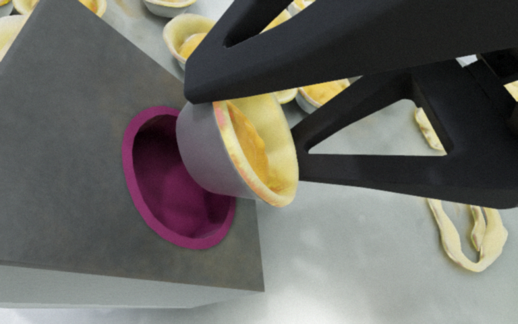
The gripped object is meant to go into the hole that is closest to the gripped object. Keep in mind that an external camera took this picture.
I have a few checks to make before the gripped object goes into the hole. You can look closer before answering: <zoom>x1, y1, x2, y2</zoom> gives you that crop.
<zoom>80, 50, 330, 300</zoom>
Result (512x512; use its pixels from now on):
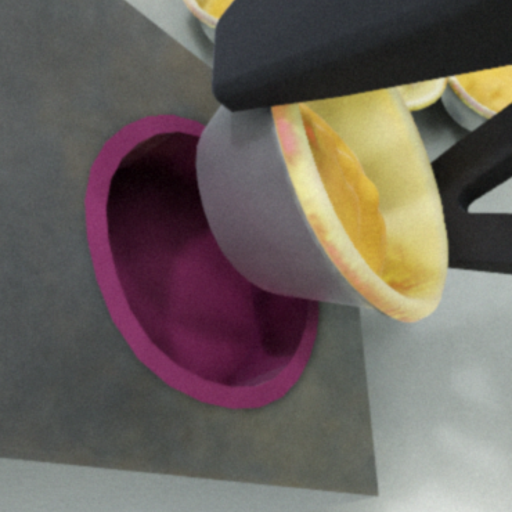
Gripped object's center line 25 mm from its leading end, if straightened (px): (374, 140)
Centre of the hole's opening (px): (223, 253)

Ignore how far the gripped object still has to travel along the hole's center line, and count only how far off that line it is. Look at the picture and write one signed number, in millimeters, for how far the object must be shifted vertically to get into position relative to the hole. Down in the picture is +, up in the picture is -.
+5 mm

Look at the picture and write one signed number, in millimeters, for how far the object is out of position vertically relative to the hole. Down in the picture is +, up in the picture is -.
-5 mm
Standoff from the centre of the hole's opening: 7 mm
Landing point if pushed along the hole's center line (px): (225, 221)
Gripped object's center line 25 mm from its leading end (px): (384, 152)

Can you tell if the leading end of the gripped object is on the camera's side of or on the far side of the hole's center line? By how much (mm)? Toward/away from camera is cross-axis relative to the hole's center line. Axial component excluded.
Far side, 5 mm

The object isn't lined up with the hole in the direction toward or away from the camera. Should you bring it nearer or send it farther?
Nearer

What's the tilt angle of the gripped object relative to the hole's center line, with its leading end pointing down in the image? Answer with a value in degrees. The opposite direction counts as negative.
-5

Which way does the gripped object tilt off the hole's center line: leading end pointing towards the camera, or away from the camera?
Towards

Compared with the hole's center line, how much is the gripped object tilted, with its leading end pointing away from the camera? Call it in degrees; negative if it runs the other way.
-4
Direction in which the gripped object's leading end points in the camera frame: [-0.88, 0.32, 0.35]
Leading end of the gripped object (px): (254, 206)
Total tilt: 7°
